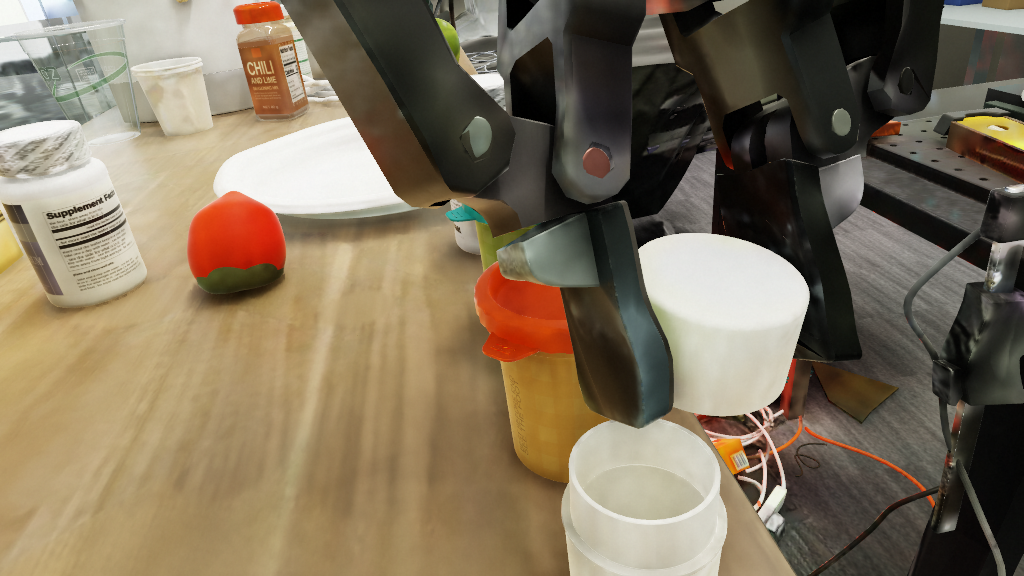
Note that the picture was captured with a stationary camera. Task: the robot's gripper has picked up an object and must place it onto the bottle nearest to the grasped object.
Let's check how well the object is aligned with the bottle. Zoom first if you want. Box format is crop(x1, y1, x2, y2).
crop(580, 196, 960, 576)
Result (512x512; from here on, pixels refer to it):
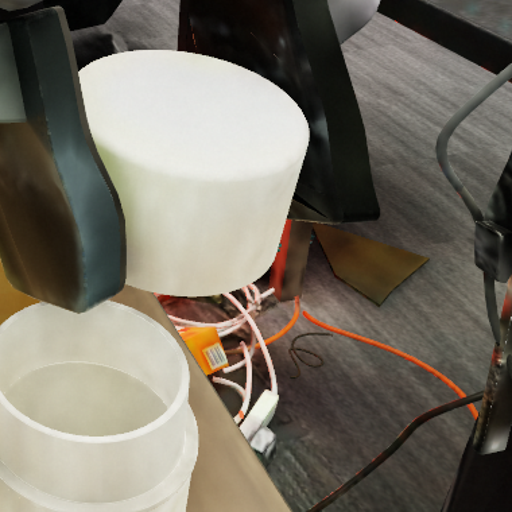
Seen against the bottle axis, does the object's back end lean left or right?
Right
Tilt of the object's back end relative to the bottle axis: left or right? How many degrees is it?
7 deg right
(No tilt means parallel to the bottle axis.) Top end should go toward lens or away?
away
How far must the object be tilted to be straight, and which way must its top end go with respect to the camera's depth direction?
4 degrees, top end away from the camera
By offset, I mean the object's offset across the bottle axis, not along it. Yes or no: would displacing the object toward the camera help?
Yes
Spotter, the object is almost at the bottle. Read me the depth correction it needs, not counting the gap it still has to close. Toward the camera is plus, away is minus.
+12.8 mm
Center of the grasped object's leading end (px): (159,217)
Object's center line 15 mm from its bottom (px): (178,133)
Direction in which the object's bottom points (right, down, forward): [-0.02, 0.83, 0.55]
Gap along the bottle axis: 17.7 mm
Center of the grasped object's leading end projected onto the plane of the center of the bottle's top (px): (154,310)
